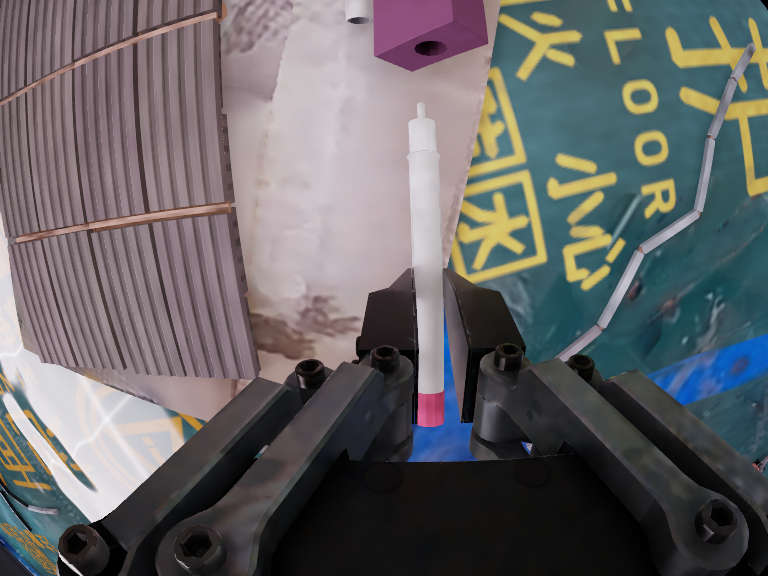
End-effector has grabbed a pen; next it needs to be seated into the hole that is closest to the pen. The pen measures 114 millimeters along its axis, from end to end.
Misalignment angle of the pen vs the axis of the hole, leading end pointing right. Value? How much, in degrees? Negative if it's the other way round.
-1
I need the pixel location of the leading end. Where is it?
[420, 102]
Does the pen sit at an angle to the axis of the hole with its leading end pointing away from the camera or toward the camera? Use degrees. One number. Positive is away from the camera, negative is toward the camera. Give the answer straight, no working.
4
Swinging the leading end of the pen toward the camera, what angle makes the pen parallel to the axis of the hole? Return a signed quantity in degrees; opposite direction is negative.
4
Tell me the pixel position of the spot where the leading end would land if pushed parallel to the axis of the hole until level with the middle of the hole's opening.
[418, 45]
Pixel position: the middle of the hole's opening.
[430, 48]
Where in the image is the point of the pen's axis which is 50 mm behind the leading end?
[426, 237]
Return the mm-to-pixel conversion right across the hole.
2.6
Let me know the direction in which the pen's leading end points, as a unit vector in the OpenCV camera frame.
[-0.03, -1.00, -0.01]
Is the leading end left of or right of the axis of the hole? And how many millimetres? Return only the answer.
left, 4.8 mm
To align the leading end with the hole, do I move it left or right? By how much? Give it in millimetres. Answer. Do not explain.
right, 4.8 mm
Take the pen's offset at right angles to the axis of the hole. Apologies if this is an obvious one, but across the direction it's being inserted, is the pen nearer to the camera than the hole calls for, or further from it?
nearer
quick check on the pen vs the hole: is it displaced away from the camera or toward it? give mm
toward the camera, 2.9 mm
